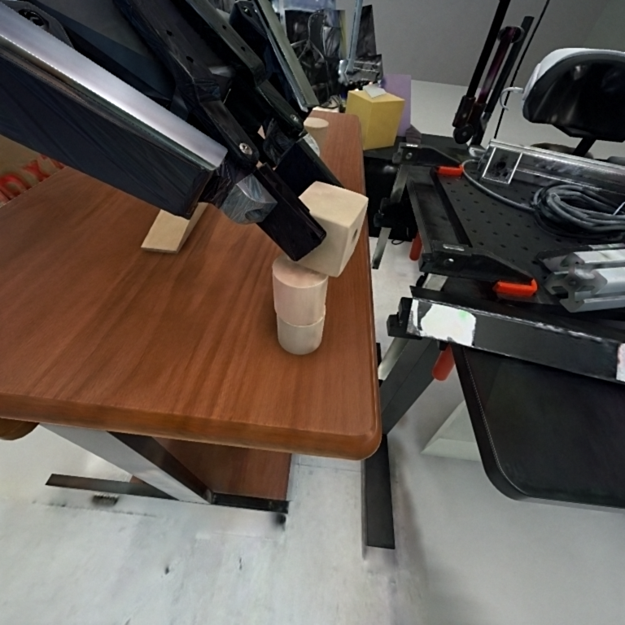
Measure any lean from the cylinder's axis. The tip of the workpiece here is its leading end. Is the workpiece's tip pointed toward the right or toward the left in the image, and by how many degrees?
Toward the left, 2°

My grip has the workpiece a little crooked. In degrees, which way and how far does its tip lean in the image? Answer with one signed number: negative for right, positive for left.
2°

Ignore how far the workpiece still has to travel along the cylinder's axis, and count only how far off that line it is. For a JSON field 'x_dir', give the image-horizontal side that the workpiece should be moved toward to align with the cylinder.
left

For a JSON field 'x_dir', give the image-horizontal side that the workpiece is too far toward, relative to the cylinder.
right

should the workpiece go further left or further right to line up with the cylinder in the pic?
further left

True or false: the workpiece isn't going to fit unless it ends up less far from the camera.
True

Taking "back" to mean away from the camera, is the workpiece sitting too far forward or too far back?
too far back
